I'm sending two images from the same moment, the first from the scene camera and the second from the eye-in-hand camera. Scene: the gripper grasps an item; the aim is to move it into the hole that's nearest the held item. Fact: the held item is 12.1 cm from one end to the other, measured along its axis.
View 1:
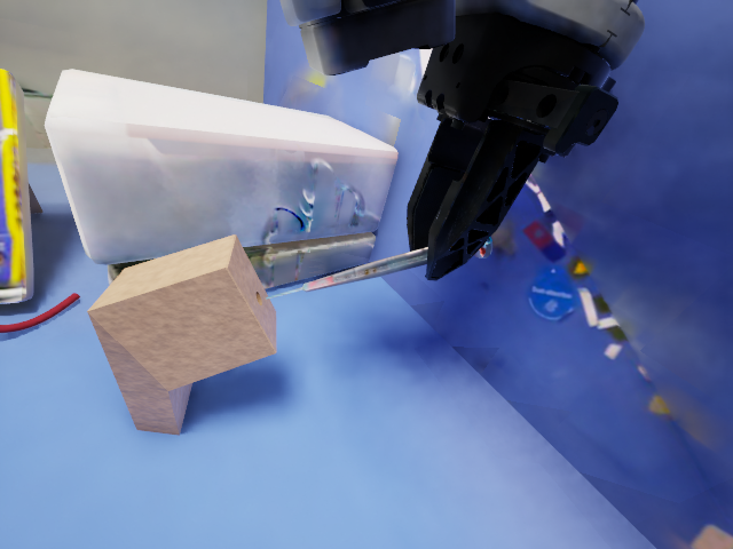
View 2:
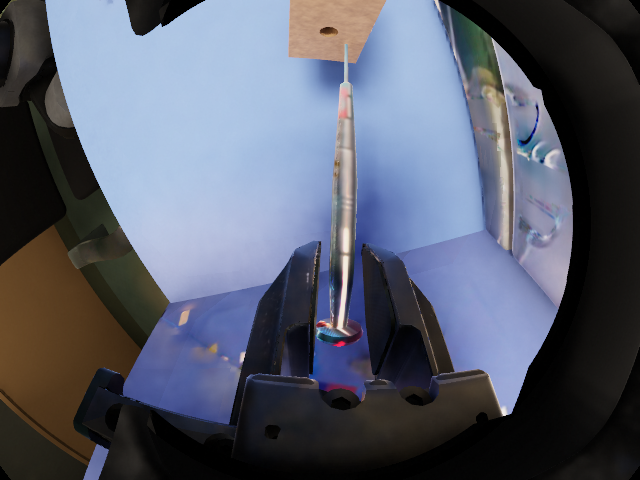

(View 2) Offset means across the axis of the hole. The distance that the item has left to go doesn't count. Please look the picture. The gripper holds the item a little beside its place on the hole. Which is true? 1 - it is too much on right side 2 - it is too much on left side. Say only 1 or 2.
1
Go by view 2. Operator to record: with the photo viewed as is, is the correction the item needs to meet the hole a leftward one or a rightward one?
Leftward
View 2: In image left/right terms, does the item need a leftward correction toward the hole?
Yes
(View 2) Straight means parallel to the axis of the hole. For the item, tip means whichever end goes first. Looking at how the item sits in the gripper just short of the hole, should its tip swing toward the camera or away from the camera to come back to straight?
Its tip should swing 5° away from the camera.
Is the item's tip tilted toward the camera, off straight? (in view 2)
Yes.
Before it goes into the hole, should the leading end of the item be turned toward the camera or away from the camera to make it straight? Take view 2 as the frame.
away
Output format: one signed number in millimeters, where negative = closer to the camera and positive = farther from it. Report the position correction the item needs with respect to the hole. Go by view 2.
-7.5
